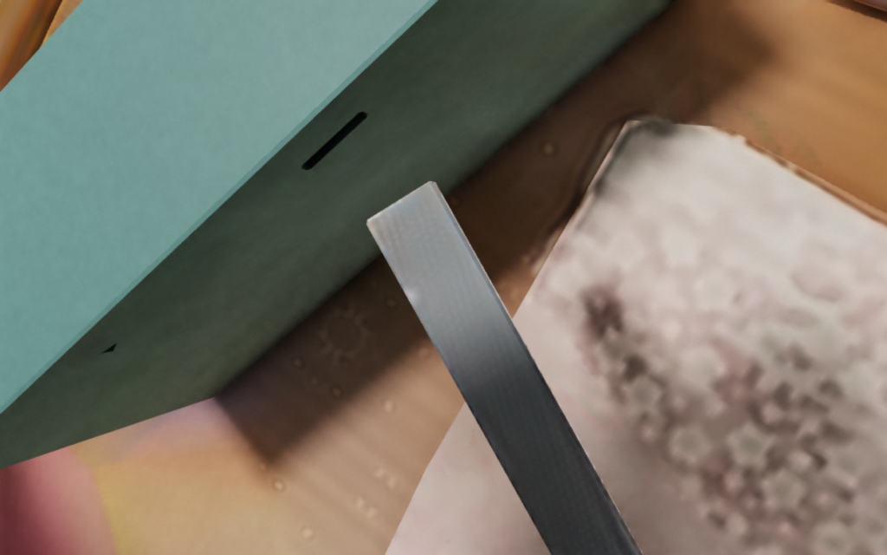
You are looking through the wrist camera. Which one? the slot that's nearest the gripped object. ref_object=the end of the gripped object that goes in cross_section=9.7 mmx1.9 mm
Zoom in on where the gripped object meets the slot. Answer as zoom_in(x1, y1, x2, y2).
zoom_in(210, 0, 720, 510)
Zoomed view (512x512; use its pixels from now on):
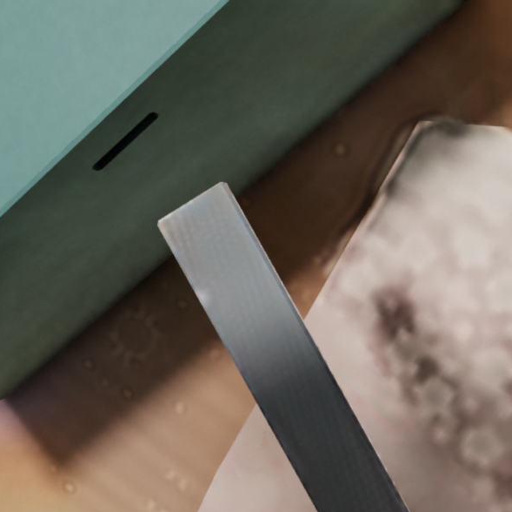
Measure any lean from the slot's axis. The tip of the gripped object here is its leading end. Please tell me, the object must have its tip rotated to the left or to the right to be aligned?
To the left.
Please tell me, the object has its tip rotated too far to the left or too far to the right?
Too far to the right.
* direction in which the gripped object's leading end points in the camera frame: [-0.49, -0.87, 0.00]
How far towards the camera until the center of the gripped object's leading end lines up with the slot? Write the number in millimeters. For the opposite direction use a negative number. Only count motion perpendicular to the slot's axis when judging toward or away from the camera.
-3
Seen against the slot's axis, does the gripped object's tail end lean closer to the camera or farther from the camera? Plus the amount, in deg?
farther, 8°
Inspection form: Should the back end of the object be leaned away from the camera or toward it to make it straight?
The back end should be leaned 8° toward the camera.
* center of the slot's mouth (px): (125, 142)
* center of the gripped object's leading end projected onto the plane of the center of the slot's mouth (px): (131, 124)
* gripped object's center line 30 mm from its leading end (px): (315, 425)
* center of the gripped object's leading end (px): (189, 201)
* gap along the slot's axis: 12 mm
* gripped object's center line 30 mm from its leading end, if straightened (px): (349, 408)
